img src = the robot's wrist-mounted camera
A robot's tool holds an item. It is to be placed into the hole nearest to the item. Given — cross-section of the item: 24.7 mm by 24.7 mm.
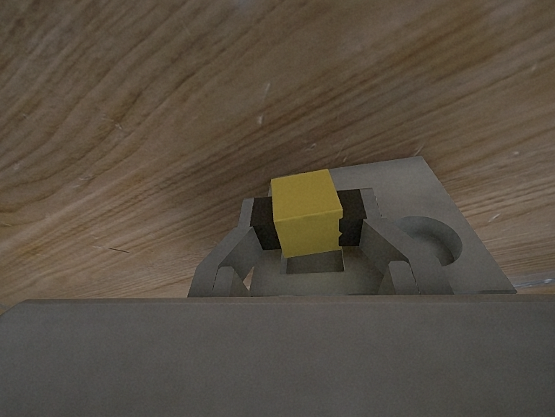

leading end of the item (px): (308, 231)
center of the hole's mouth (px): (310, 246)
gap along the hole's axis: 9 mm
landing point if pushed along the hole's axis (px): (311, 243)
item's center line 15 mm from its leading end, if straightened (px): (303, 207)
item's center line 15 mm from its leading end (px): (305, 209)
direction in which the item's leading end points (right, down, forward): [0.18, 0.68, 0.71]
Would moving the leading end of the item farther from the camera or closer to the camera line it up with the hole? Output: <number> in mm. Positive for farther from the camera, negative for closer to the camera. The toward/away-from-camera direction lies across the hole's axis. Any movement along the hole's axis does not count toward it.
-2
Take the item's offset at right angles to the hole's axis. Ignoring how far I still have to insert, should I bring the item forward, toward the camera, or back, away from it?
I should bring it forward.
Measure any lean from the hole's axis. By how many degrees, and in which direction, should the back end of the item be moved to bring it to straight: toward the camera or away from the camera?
5°, away from the camera
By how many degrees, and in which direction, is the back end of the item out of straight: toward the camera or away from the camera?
5°, toward the camera
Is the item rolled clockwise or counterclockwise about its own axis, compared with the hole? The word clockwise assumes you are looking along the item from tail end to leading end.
counterclockwise
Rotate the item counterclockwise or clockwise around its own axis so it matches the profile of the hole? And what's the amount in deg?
8 degrees clockwise
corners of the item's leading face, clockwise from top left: (280, 216), (329, 208), (342, 249), (284, 258)
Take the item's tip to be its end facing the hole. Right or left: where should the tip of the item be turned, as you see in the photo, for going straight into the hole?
right
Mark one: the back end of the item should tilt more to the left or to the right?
left
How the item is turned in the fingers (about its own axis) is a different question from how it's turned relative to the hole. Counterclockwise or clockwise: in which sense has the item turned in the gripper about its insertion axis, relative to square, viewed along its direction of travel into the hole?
Counterclockwise
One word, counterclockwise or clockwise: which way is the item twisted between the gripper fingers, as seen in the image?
counterclockwise
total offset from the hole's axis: 2 mm
